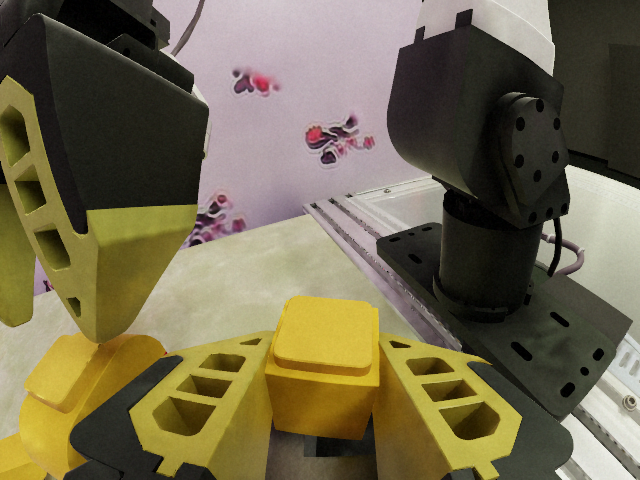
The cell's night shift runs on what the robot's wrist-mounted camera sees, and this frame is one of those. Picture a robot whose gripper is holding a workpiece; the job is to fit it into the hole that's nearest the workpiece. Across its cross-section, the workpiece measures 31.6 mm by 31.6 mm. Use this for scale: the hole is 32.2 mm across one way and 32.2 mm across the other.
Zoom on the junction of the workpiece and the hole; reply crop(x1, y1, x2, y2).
crop(210, 220, 470, 480)
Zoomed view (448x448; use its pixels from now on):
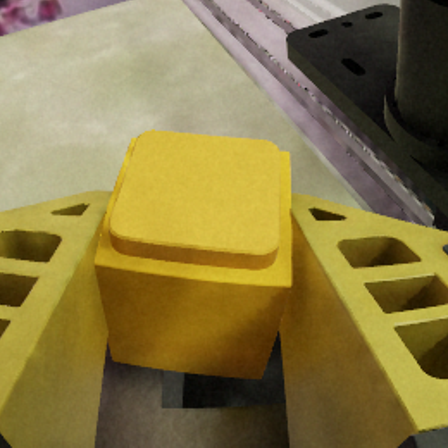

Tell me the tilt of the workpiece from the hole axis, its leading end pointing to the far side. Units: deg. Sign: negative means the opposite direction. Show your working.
If it were straight, the workpiece would be seen about 32° from end-on
It's seen about 30° from end-on
Its top leans 32 - 30 = 2° to the near side, so its leading end points to the far side
So: +2

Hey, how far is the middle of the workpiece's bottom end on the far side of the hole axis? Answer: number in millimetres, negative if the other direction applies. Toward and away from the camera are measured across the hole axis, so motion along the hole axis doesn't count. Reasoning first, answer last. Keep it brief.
Leading end at (195, 312), hole at (237, 341)
Gap along the axis ≈ 3.1 mm
Pushed straight in, it lands at (197, 318)
Its miss has a component of 31.6 px to the far side
Scale that way ≈ 3.65 px/mm
Offset = 31.6 / 3.65 = 8.7 mm
So: +8.7

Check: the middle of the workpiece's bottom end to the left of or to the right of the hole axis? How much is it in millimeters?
7.5 mm left

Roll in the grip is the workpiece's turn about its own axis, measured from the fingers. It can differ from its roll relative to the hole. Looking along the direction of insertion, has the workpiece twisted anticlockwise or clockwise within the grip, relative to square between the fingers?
clockwise

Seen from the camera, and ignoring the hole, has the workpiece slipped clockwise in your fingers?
Yes

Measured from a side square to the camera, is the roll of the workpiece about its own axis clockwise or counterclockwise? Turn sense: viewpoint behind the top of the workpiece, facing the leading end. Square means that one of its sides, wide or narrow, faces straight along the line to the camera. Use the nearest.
clockwise

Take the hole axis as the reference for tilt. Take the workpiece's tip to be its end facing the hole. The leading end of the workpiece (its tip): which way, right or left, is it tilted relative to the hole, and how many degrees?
Left, 9°

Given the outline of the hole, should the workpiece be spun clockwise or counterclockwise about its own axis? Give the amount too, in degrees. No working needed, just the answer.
6° counterclockwise

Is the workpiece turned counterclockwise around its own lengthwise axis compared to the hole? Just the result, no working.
no
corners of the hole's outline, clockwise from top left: (170, 288), (302, 278), (318, 399), (160, 408)
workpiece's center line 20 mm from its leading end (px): (198, 263)
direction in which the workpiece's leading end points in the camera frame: [-0.01, 0.88, 0.48]
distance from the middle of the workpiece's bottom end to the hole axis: 11.4 mm
